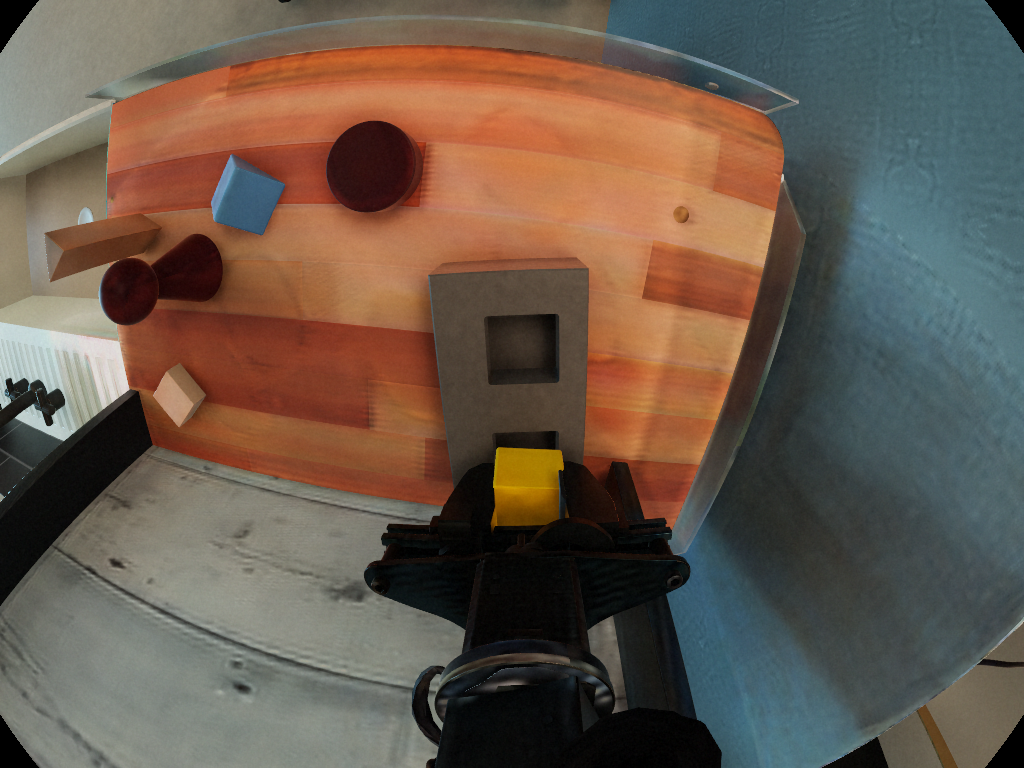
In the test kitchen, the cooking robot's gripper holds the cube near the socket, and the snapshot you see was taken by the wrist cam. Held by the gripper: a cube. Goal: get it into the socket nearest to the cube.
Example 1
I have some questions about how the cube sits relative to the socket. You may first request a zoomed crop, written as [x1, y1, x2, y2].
[460, 390, 610, 540]
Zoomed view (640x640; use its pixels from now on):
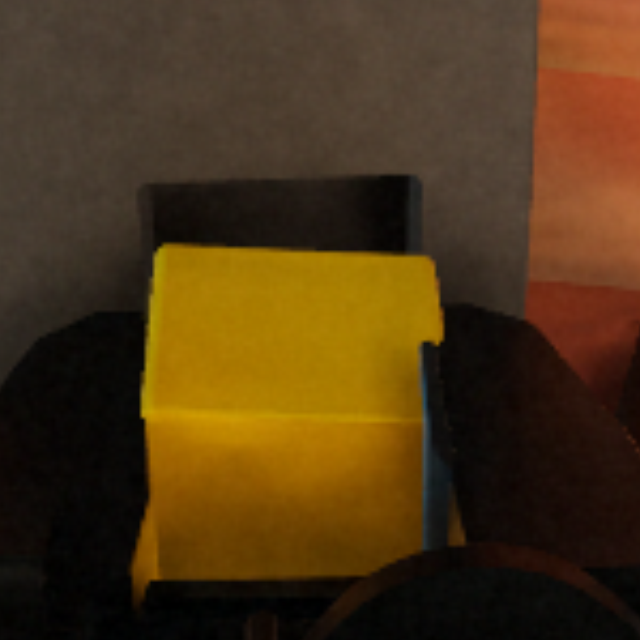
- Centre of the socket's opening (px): [282, 296]
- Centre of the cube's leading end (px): [286, 357]
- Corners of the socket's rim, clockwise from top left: [136, 183], [422, 173], [418, 399], [154, 408]
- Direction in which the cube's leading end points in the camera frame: [0.02, -0.42, 0.91]
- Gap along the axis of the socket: 5.0 mm
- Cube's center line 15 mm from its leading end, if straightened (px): [289, 447]
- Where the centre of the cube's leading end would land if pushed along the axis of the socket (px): [285, 329]
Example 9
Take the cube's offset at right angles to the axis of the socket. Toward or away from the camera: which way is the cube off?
Away from the camera
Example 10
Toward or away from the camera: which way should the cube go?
Toward the camera
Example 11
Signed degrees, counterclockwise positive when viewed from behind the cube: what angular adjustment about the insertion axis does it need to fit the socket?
+5
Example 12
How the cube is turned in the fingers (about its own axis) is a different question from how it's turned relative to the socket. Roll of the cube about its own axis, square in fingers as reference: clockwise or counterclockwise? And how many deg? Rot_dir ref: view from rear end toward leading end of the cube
5 degrees clockwise
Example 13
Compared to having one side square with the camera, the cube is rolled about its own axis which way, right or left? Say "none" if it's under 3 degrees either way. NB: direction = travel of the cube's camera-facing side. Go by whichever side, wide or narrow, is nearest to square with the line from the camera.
Right
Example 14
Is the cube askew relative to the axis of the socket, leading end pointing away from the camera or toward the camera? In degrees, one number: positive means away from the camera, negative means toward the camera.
0
